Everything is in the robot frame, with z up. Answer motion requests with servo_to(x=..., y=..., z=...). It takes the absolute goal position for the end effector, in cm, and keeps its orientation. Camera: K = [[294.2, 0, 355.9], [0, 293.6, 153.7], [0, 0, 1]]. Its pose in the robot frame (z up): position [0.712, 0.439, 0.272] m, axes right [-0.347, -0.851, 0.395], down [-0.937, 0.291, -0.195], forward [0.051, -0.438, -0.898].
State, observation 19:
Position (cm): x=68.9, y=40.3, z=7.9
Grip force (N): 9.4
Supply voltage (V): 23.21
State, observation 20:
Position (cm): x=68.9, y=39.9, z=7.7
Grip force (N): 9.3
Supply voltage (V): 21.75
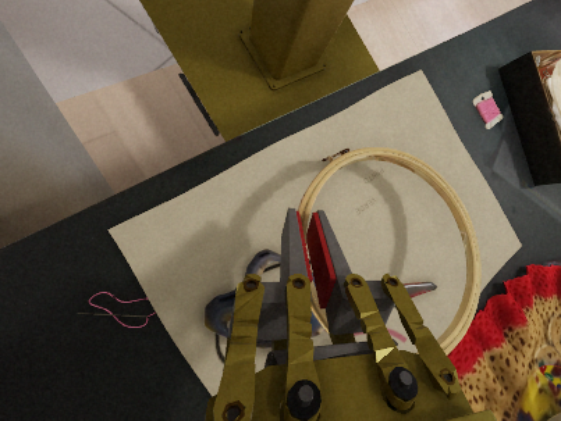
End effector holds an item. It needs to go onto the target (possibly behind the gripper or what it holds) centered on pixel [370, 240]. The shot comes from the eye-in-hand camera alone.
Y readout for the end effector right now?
39.9 cm
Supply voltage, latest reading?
21.75 V
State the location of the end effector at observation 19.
x=68.9, y=40.3, z=7.9
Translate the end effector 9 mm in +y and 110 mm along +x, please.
servo_to(x=79.9, y=40.8, z=7.7)
